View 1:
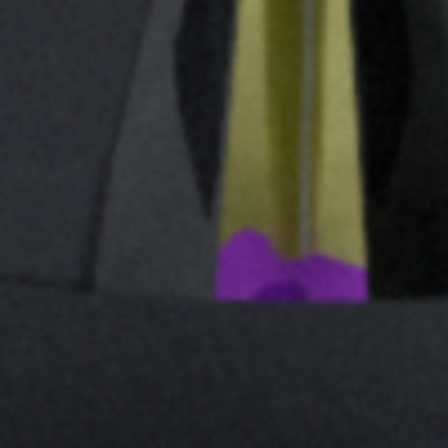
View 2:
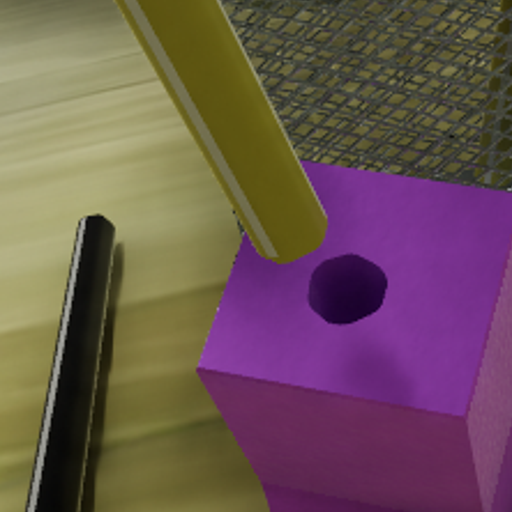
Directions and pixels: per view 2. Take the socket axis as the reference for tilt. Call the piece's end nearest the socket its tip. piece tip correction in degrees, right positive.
-7
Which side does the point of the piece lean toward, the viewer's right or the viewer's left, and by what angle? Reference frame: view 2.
The viewer's right, 7°
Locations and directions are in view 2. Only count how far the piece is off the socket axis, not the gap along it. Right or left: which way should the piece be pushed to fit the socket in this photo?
It should be pushed to the right.
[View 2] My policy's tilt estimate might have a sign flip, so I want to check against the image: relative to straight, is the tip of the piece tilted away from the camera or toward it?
The tip is tilted toward the camera.
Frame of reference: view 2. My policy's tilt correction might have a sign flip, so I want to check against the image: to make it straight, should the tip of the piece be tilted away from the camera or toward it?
The tip should be tilted away from the camera.
